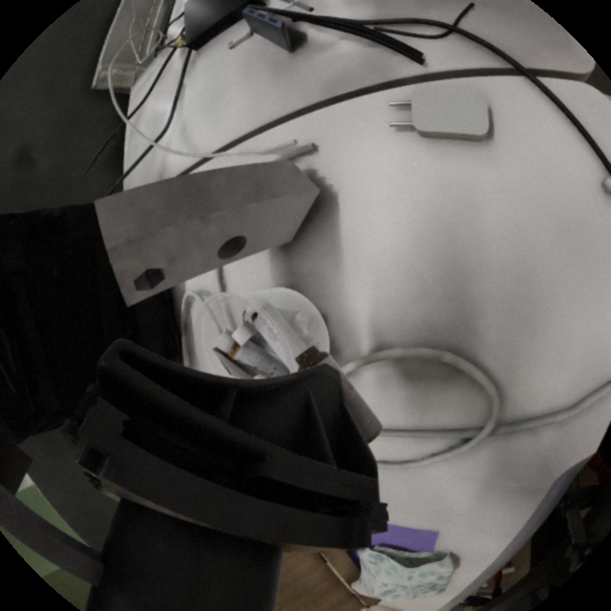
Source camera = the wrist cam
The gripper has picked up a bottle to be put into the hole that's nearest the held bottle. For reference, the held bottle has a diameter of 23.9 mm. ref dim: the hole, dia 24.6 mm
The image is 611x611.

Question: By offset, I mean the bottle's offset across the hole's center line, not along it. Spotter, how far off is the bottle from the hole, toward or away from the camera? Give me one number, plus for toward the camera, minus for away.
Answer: +2.7 mm
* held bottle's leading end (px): [304, 351]
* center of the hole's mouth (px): [232, 247]
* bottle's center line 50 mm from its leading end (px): [351, 414]
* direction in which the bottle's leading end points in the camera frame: [-0.59, -0.79, 0.20]
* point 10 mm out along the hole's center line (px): [239, 257]
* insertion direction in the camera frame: [-0.58, -0.80, 0.17]
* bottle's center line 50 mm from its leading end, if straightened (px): [350, 414]
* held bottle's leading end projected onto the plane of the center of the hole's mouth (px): [231, 246]
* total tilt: 2 deg
